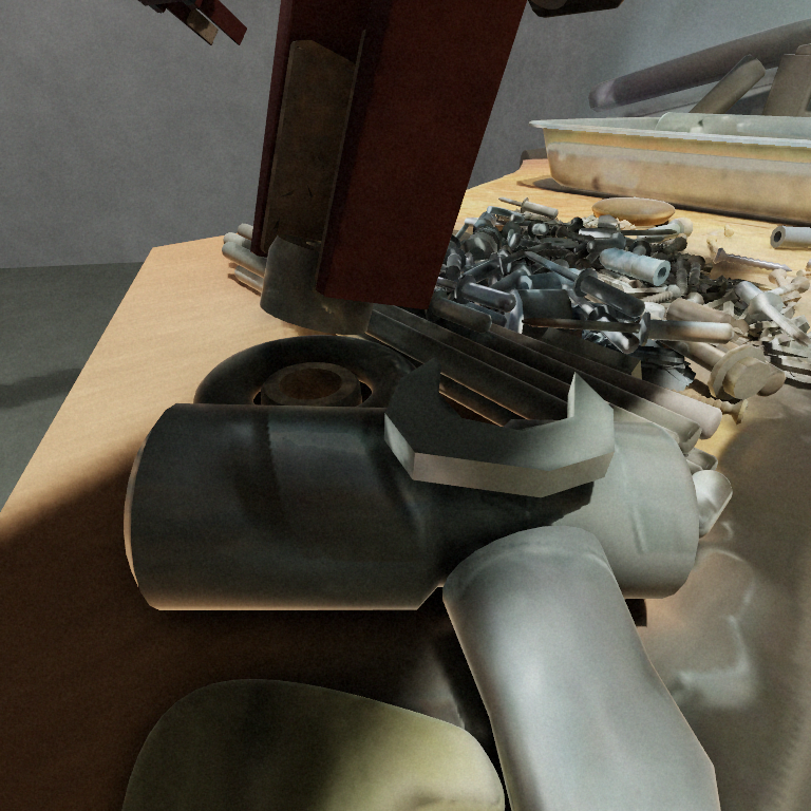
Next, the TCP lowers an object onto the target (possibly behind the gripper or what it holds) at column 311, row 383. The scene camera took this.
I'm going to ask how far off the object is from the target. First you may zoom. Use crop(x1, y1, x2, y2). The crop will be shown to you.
crop(220, 250, 410, 440)
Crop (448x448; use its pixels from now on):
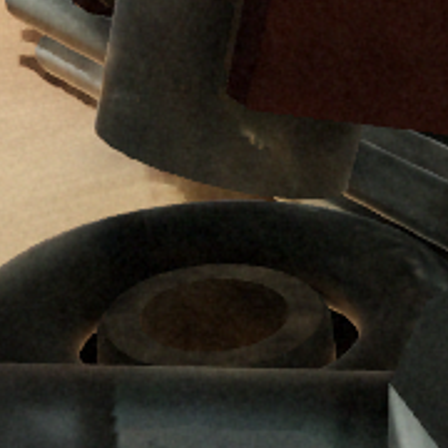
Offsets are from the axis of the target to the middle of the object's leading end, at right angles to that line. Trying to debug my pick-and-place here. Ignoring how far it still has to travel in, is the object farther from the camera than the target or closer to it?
Farther
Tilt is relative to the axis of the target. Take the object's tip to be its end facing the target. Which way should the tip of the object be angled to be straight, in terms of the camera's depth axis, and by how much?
Away from the camera, 8°
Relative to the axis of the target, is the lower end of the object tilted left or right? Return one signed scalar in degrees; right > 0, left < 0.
-16
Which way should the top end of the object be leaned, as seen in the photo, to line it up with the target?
Left
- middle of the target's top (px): (215, 313)
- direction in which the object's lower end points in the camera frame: [-0.27, 0.90, 0.35]
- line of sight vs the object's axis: 76°
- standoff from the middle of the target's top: 15.3 mm
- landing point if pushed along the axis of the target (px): (235, 305)
